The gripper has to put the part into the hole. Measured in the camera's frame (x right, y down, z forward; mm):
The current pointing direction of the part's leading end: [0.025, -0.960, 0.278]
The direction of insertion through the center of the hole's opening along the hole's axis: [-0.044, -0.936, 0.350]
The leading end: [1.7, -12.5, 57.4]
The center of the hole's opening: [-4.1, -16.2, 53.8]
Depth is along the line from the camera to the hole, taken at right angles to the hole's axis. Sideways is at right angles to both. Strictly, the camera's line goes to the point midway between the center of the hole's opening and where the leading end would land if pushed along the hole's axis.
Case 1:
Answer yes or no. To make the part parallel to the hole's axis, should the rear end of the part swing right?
yes

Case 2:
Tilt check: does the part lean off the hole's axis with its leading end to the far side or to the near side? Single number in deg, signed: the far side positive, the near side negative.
-4.3

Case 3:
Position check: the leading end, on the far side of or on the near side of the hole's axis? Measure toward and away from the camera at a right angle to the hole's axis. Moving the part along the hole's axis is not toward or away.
far side

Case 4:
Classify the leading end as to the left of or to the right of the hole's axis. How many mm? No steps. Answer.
5.6 mm right
